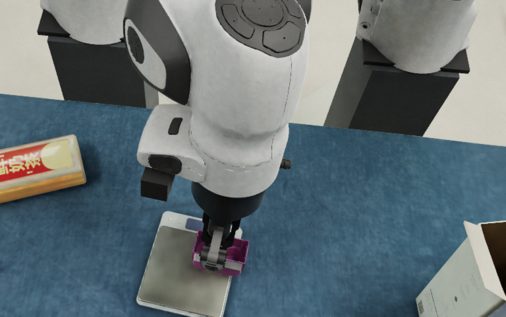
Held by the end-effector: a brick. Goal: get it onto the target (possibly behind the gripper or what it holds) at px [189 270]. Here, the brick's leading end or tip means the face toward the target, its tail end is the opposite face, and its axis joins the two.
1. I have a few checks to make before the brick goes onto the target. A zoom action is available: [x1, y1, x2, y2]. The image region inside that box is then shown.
[50, 17, 350, 317]
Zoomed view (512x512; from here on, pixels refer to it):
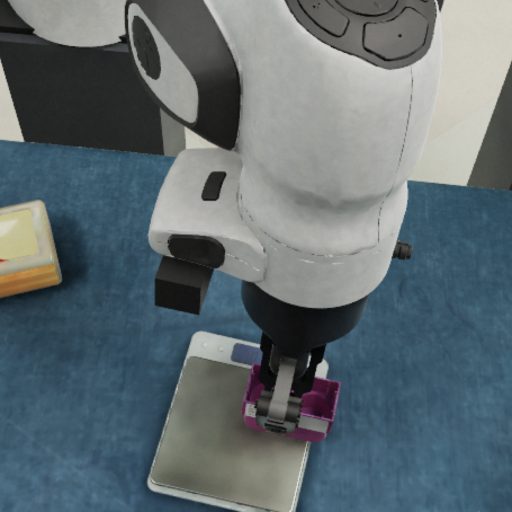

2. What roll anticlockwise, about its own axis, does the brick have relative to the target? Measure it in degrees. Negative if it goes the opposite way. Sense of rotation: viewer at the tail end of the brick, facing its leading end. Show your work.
Across its leading end, its midline runs from x=245, y=409 to x=327, y=427
Matched to the target, that would run from x=245, y=408 to x=327, y=428
So it's rolled about 1° anticlockwise
=> 1

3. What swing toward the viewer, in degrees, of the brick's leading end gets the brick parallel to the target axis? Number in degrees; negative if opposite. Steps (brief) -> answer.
Leading end at x=286, y=418
30 mm back along its center line: x=291, y=397
If it were straight, that would be at x=288, y=402
The difference has a component of 5.8 px away from the viewer
At about 1.38 px/mm, that's 5.8 / 1.38 = 4.2 mm
Its tail end leans asin(4.2 / 30) = 8° that way, so its leading end points toward the viewer
=> -8

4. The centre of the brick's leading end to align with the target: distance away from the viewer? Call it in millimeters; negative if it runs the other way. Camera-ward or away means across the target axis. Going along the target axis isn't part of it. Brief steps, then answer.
Leading end at x=286, y=418, target at x=238, y=431
Gap along the axis ≈ 5.6 mm
Pushed straight on, it lands at x=286, y=421
Its miss has a component of 13.5 px away from the viewer
Scale that way ≈ 1.35 px/mm
Offset = 13.5 / 1.35 = 10.0 mm
=> -10.0

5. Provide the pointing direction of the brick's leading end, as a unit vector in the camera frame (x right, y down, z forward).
[-0.15, 0.62, 0.77]
